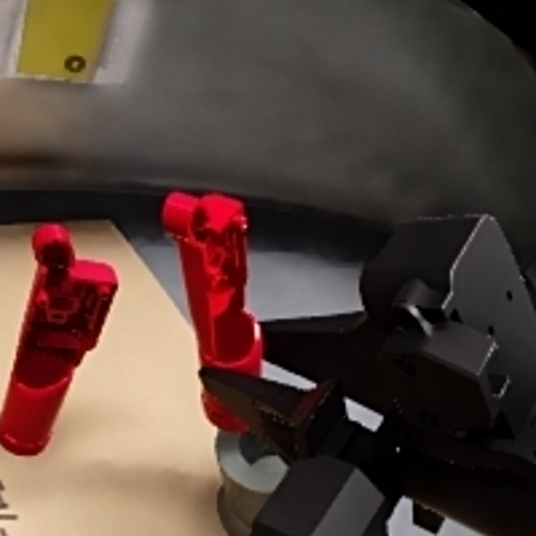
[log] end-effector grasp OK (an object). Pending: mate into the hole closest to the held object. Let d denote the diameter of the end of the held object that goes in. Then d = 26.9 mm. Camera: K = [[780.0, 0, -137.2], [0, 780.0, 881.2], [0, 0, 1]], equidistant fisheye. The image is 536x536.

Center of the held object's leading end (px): [232, 410]
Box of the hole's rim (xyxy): [238, 419, 302, 471]
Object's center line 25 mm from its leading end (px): [231, 375]
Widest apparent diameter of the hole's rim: 65 px
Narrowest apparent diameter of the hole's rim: 52 px
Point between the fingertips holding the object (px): [217, 359]
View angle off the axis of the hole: 36°
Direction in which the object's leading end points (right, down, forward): [0.41, 0.08, 0.91]
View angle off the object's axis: 38°
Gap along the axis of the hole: 10.9 mm
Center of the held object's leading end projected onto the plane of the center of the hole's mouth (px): [235, 424]
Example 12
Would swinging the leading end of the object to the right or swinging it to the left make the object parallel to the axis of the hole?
Right
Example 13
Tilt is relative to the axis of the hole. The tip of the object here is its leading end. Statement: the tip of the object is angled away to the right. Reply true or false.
false
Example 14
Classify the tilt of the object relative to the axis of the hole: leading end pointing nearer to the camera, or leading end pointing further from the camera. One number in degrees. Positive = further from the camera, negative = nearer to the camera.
1
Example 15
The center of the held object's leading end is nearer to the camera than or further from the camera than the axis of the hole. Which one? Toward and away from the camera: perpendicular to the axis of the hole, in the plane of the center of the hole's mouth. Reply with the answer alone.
Further
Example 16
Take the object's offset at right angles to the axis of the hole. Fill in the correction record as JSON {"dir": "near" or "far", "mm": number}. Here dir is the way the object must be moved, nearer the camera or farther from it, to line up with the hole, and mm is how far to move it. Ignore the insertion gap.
{"dir": "near", "mm": 13.4}
